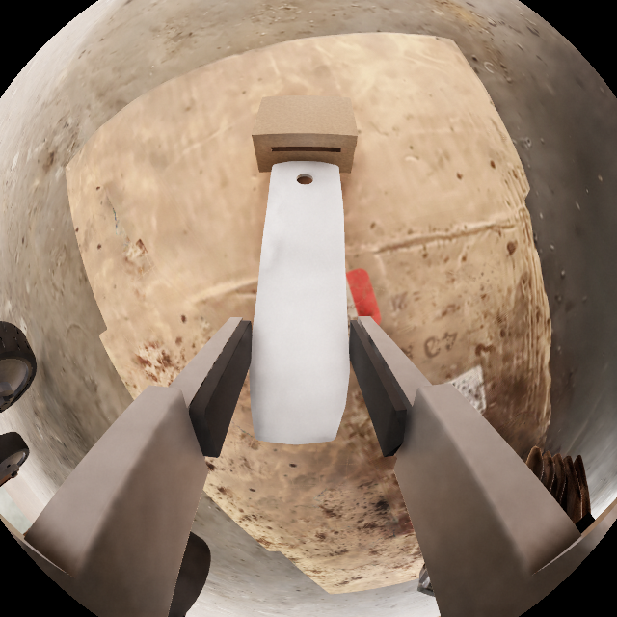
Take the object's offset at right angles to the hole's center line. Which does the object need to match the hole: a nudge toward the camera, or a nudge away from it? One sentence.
It needs a nudge toward the camera.
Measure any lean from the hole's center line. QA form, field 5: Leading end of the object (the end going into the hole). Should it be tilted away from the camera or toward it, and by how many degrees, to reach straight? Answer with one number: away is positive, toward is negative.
-6°
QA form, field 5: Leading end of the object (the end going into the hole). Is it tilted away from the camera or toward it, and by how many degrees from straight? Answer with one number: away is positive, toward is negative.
6°
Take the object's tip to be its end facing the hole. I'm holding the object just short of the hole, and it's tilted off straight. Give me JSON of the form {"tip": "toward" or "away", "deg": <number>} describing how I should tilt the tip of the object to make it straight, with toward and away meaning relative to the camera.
{"tip": "toward", "deg": 6}
